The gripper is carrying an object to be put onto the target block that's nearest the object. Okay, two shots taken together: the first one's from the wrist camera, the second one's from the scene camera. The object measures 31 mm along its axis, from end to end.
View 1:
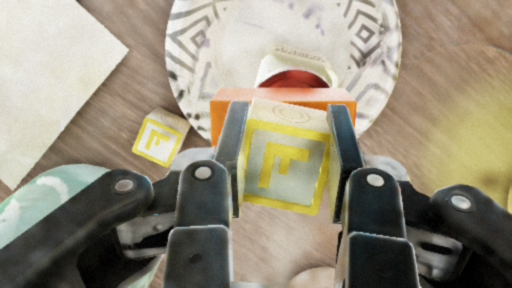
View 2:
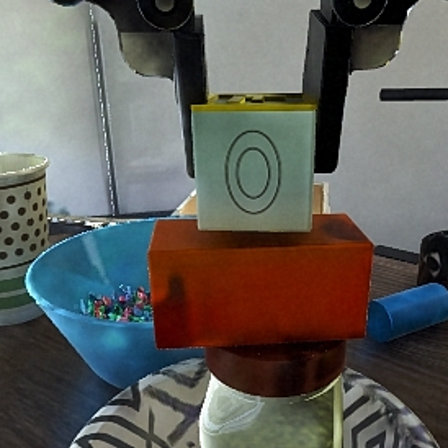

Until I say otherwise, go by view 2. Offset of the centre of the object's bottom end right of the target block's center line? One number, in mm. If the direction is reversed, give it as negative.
0.3
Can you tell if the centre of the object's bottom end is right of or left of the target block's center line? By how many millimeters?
0.3 mm right
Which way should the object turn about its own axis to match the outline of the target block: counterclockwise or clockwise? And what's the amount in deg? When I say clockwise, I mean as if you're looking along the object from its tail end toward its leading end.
11 degrees counterclockwise
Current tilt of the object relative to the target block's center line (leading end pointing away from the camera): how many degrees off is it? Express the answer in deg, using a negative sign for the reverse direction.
1
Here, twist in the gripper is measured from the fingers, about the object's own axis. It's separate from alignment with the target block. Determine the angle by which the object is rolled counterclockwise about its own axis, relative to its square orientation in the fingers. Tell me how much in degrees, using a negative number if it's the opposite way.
-10
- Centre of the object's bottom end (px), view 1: (282, 138)
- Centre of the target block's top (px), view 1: (281, 135)
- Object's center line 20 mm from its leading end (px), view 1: (282, 156)
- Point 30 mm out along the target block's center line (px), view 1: (283, 162)
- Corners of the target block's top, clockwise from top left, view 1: (208, 100), (357, 101), (352, 168), (211, 166)
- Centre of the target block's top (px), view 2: (257, 230)
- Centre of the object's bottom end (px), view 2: (258, 214)
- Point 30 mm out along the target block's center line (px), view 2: (257, 120)
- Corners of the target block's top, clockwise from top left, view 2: (154, 218), (346, 212), (376, 243), (145, 252)
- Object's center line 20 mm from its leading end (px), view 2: (257, 142)
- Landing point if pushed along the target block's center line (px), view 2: (258, 229)
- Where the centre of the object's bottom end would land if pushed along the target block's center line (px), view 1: (282, 134)
